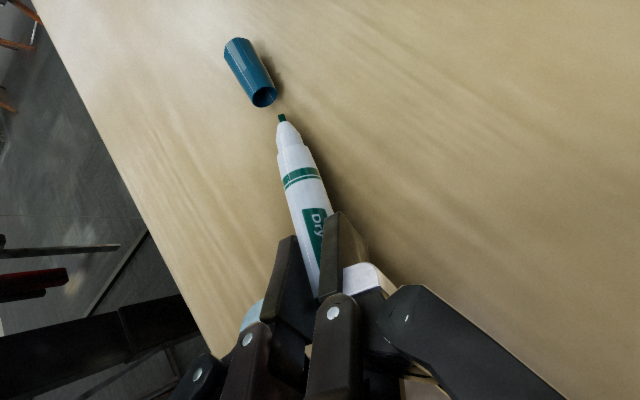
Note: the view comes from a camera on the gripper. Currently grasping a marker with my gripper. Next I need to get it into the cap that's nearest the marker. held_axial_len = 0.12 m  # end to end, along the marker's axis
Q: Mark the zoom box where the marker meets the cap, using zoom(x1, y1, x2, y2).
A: zoom(220, 40, 320, 140)
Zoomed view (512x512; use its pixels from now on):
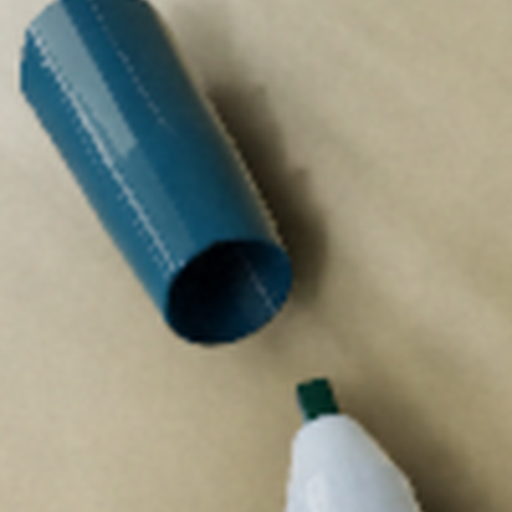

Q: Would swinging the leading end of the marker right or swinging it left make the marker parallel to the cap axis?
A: left

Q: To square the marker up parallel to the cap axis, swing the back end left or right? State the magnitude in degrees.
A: right, 10°

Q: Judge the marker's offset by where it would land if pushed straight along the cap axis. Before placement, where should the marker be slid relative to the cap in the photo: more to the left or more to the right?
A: It should be slid more to the left.

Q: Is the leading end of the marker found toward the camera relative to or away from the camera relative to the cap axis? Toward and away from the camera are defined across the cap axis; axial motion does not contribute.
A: away

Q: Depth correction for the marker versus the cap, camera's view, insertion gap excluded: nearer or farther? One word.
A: nearer
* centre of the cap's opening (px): (229, 293)
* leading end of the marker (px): (308, 382)
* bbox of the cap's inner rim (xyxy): [166, 239, 289, 343]
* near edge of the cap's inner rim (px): (203, 250)
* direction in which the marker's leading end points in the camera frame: [-0.30, -0.88, 0.36]
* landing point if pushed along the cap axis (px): (259, 297)
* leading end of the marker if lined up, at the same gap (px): (278, 379)
